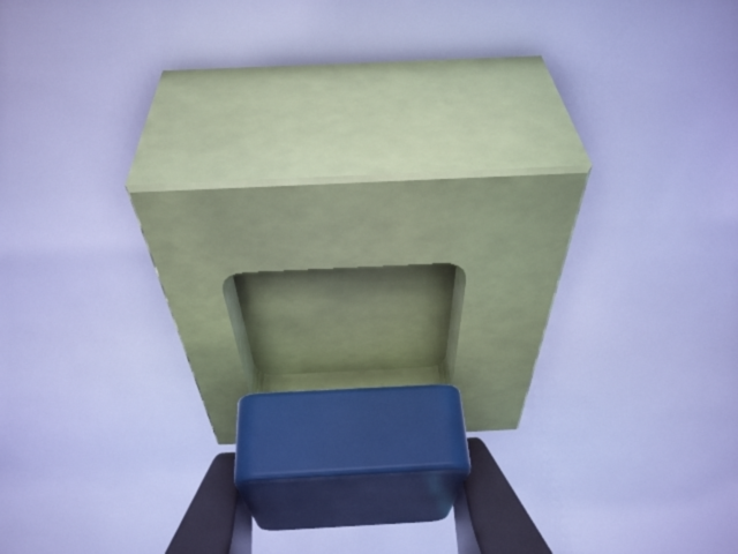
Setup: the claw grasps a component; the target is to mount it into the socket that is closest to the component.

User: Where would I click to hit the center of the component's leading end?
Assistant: (350, 426)
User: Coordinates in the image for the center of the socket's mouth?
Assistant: (348, 345)
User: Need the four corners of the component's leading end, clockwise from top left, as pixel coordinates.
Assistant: (234, 392), (462, 381), (438, 452), (261, 462)
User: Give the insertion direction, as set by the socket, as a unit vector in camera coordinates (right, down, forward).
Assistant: [-0.05, -0.72, 0.69]
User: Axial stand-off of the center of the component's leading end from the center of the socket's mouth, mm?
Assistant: 7.0 mm
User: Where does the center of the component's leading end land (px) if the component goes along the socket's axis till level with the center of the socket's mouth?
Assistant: (349, 389)
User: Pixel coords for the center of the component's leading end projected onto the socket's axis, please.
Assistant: (349, 382)
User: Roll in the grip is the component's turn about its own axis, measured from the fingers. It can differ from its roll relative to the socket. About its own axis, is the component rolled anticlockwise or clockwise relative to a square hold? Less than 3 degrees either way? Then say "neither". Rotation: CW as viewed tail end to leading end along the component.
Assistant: neither
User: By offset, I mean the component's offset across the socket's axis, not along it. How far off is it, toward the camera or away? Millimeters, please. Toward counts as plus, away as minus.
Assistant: -12.1 mm
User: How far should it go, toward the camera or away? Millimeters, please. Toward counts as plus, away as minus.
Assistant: +12.1 mm
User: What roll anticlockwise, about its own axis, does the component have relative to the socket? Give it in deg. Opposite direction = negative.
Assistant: -1
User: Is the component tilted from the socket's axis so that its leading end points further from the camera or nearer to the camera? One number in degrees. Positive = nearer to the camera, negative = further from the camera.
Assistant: 11
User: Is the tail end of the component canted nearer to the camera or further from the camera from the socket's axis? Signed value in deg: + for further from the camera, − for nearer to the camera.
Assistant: 11
